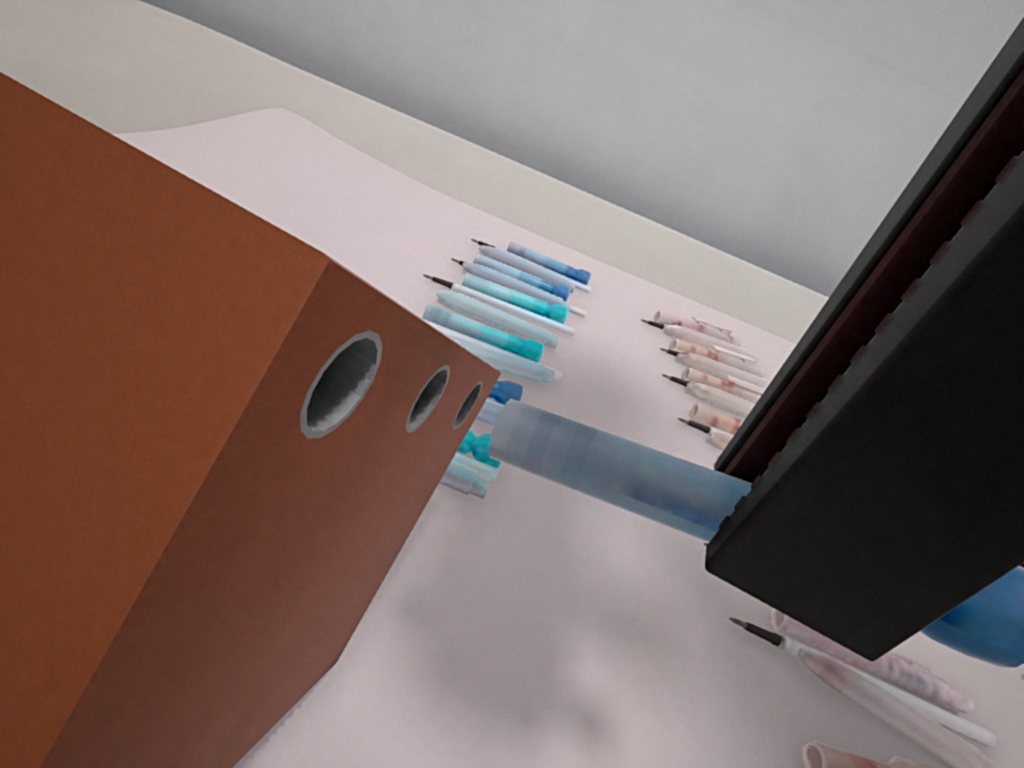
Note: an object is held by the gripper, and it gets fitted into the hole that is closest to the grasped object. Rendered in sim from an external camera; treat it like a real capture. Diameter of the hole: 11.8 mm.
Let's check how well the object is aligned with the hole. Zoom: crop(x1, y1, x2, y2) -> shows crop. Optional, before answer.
crop(290, 170, 760, 640)
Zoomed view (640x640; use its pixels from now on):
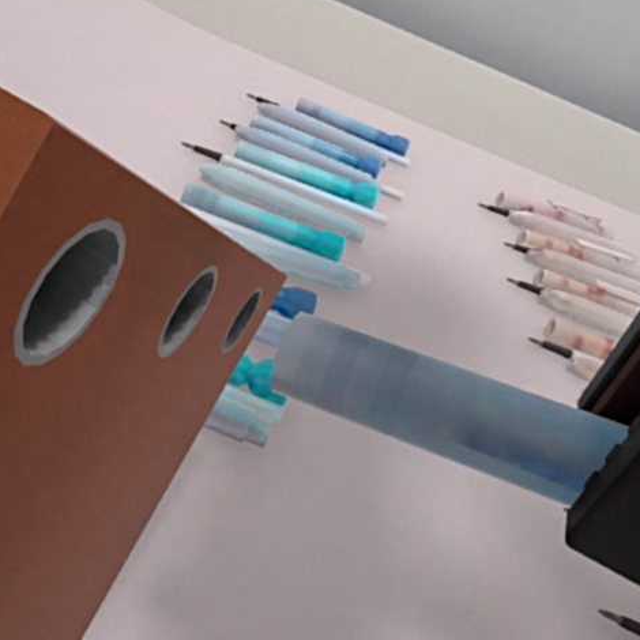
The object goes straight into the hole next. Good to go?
Not yet. Swing the object's rear end 9.5 degrees toward the bottom of the picture and 7.9 degrees away from the viewer, pivoting on its leading end. Shift the object 2.0 mm toward the bottom of the picture and 1.6 mm away from the viewer. Then slide it straight in.
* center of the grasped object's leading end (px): [288, 351]
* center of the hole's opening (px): [189, 311]
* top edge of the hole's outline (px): [212, 271]
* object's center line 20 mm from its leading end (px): [444, 409]
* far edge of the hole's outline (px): [199, 317]
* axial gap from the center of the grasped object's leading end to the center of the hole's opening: 14.0 mm
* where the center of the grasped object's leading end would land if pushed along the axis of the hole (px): [194, 296]
